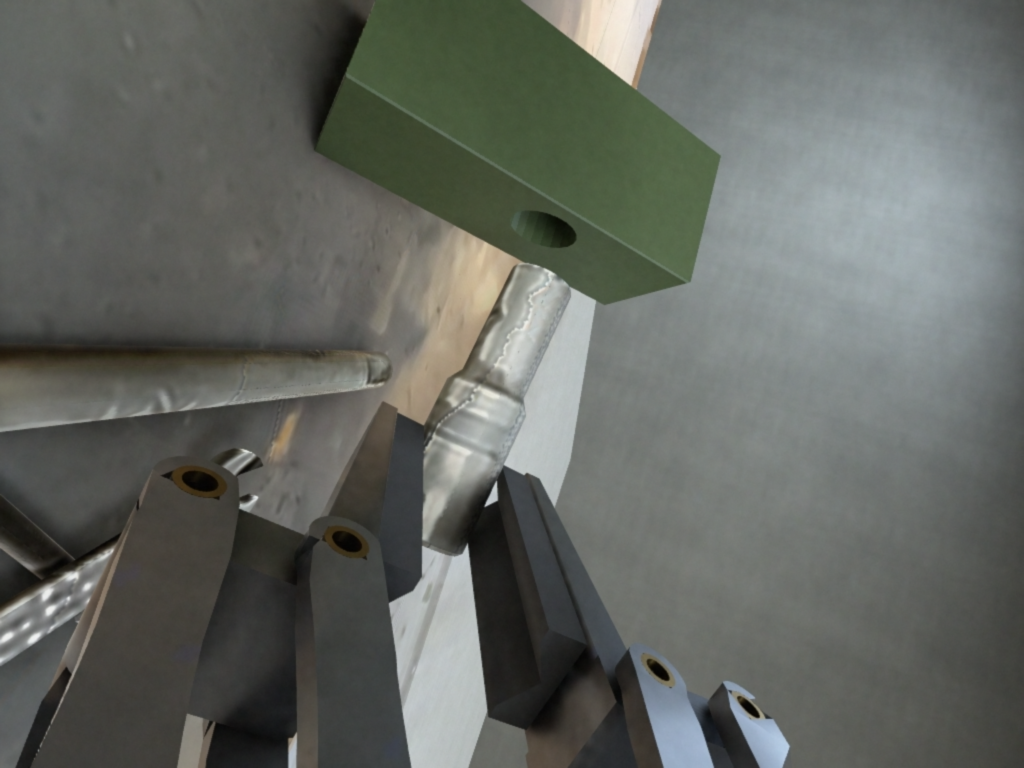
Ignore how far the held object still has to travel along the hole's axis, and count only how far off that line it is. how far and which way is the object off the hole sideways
4 mm right
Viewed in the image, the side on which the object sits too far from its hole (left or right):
Right
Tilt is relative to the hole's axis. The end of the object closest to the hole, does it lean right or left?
It leans right.
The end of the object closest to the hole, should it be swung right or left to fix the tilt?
It should be swung left.
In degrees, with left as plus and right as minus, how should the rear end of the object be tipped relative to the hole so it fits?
-8.4°
